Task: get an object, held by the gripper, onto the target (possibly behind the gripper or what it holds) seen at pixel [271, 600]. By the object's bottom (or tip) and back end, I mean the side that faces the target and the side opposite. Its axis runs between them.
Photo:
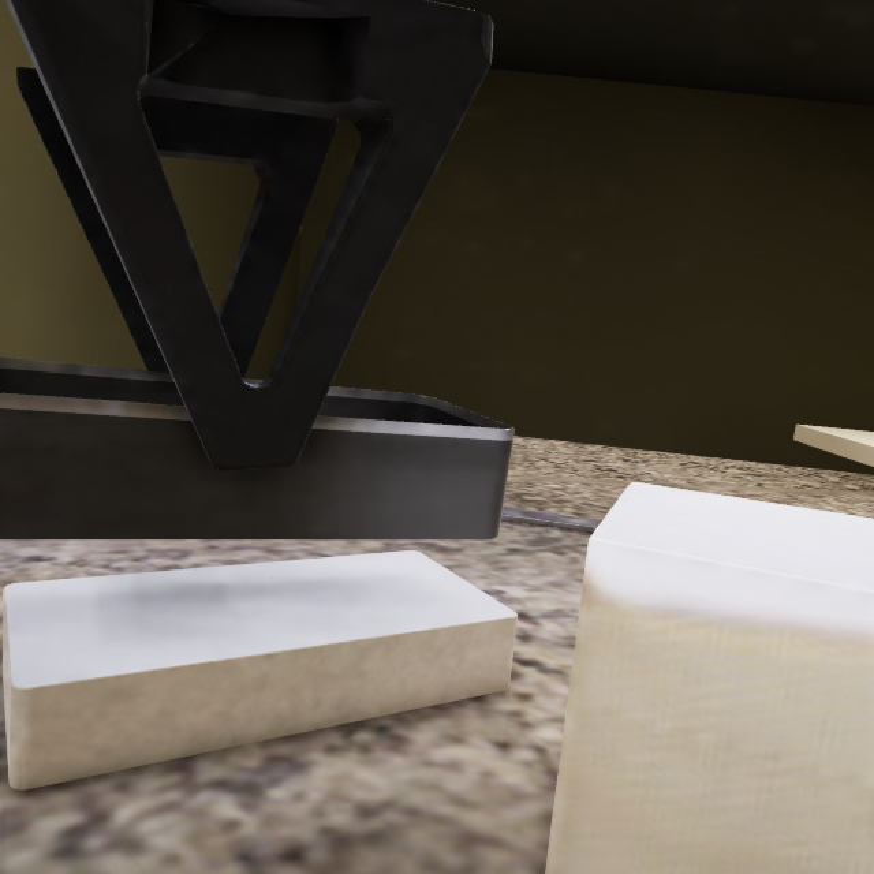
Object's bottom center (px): (236, 501)
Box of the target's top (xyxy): [1, 549, 525, 691]
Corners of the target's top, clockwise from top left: (1, 583), (417, 549), (525, 616), (7, 691)
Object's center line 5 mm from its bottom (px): (238, 478)
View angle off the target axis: 68°
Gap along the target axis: 22.4 mm
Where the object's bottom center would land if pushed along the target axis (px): (230, 602)
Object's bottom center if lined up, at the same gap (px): (277, 501)
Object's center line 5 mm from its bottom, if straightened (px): (237, 478)
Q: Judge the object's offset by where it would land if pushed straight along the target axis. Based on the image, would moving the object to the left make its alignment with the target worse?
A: Yes
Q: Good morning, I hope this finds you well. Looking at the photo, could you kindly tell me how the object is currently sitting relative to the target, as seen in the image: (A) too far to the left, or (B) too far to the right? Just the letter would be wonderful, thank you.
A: A
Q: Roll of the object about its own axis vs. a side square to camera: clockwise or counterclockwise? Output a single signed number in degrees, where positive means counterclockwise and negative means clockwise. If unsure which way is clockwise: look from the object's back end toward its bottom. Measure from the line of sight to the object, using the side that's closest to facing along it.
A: +11
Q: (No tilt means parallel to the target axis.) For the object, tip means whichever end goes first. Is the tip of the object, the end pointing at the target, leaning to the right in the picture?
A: No
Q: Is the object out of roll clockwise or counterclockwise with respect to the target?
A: Clockwise
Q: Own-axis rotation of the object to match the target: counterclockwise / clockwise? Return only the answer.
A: Counterclockwise
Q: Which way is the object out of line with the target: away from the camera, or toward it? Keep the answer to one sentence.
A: It is out of line toward the camera.
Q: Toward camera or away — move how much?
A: 1.3 mm away from the camera.
